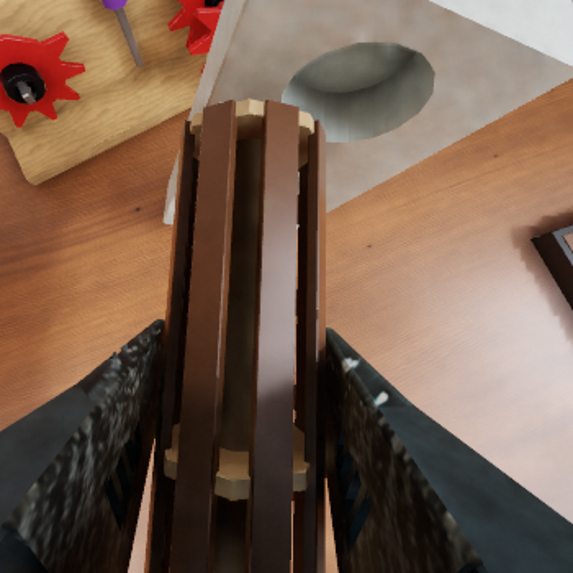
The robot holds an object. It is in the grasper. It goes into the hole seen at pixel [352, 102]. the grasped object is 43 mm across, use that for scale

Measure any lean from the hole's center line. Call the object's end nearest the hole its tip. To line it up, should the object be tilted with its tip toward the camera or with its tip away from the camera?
Tilt it 5° with its tip away from the camera.
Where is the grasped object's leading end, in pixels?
(252, 141)
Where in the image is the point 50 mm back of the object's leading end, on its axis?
(245, 305)
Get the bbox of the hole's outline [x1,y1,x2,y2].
[281, 42, 435, 142]
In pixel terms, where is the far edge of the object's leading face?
(260, 169)
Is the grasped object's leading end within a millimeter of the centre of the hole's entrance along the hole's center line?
No
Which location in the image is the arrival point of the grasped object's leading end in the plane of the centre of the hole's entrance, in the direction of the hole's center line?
(255, 99)
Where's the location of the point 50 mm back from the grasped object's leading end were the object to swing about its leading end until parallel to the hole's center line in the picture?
(241, 304)
